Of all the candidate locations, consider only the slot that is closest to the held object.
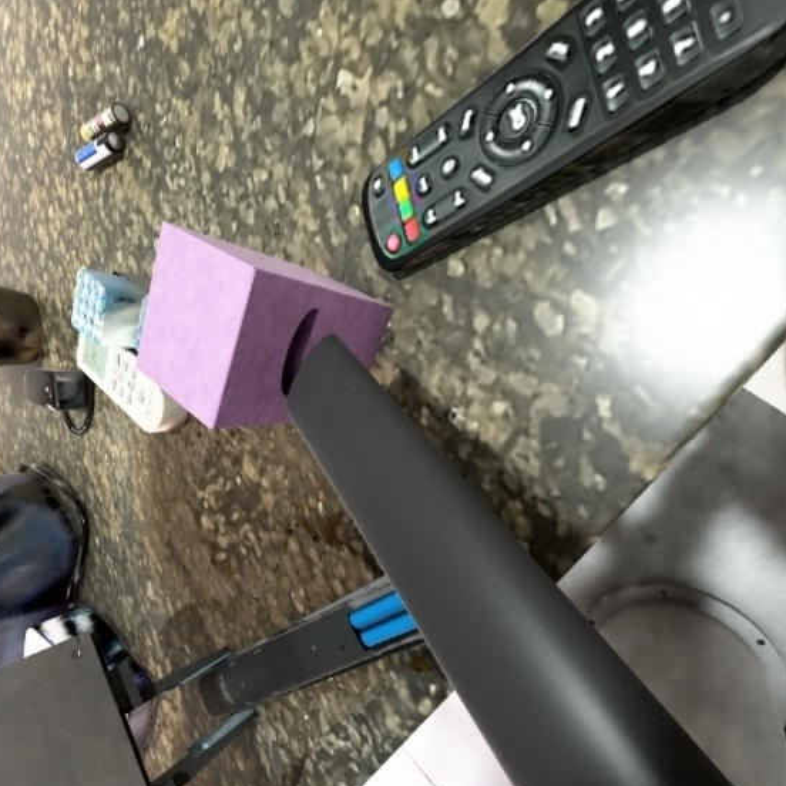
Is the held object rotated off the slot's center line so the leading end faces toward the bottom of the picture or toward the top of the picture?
up
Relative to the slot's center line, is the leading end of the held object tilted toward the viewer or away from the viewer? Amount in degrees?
away, 13°
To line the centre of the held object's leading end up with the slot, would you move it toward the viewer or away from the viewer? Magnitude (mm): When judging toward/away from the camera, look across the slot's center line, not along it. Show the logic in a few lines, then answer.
Leading end at (305, 376), slot at (295, 354)
Gap along the axis ≈ 15.7 mm
Pushed straight in, it lands at (278, 359)
Its miss has a component of 12.3 px toward the viewer
Scale that way ≈ 1.74 px/mm
Offset = 12.3 / 1.74 = 7.1 mm
Answer: away, 7.1 mm
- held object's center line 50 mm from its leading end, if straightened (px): (408, 442)
